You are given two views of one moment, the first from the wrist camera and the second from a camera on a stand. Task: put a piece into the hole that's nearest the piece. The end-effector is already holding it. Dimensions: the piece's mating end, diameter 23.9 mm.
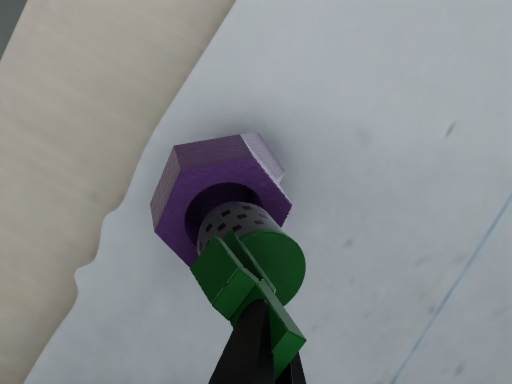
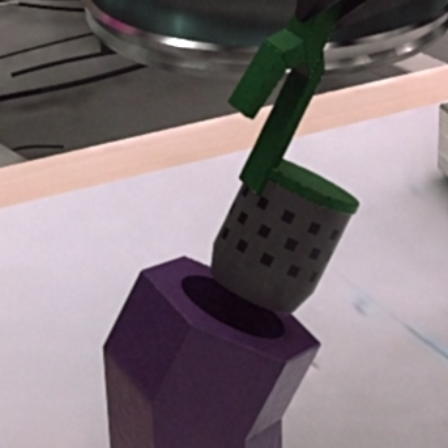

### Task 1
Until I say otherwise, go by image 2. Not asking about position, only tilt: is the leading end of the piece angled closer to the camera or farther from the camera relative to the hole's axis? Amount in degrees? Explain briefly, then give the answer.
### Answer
If it were straight, the piece would be seen about 71° from end-on
It's seen about 78° from end-on
Its tail end leans 78 - 71 = 7° farther from the camera, so its leading end points closer to the camera
=> 7° closer
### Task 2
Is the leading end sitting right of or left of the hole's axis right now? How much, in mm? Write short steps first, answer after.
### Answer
Leading end at (251, 291), hole at (233, 306)
Gap along the axis ≈ 4.8 mm
Pushed straight in, it lands at (242, 310)
Its miss has a component of 9.5 px right
Scale that way ≈ 4.64 px/mm
Offset = 9.5 / 4.64 = 2.0 mm
=> 2.0 mm right
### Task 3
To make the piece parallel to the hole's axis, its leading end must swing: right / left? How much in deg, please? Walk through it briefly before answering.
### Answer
Leading end at (251, 291)
50 mm back along its center line: (354, 82)
If it were straight, that would be at (358, 88)
The difference has a component of 6.0 px left
At about 4.8 px/mm, that's 6.0 / 4.8 = 1.2 mm
Its tail end leans asin(1.2 / 50) = 1° that way, so its leading end points right
=> 1° left
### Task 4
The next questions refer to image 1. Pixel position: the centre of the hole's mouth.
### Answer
(225, 219)
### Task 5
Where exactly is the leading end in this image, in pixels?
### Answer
(231, 232)
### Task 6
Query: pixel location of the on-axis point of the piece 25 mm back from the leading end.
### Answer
(258, 271)
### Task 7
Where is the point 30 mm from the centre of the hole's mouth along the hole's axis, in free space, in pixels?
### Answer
(246, 273)
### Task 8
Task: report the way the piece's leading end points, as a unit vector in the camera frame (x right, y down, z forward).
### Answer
[-0.33, -0.36, 0.88]
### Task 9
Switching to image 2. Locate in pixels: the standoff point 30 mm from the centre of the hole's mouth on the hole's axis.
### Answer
(295, 187)
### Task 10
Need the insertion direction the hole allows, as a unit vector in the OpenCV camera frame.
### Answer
[-0.45, 0.84, 0.29]
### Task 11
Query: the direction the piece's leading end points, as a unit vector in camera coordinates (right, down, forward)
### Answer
[-0.44, 0.88, 0.17]
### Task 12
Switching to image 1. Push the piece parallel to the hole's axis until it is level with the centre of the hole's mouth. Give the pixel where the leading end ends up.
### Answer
(228, 224)
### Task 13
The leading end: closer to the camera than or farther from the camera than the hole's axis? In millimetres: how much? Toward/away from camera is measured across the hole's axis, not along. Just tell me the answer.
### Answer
2.0 mm farther
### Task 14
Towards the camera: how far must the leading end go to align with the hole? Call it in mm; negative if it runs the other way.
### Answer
+2.0
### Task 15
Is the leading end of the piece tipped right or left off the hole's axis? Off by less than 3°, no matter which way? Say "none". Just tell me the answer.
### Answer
left
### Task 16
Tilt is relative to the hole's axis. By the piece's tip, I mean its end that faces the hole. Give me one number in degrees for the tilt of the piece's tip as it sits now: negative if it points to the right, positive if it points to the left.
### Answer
+7°
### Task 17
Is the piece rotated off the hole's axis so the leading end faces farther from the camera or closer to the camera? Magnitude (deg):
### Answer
2° farther
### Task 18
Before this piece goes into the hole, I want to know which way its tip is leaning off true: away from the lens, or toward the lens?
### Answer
Away from the lens
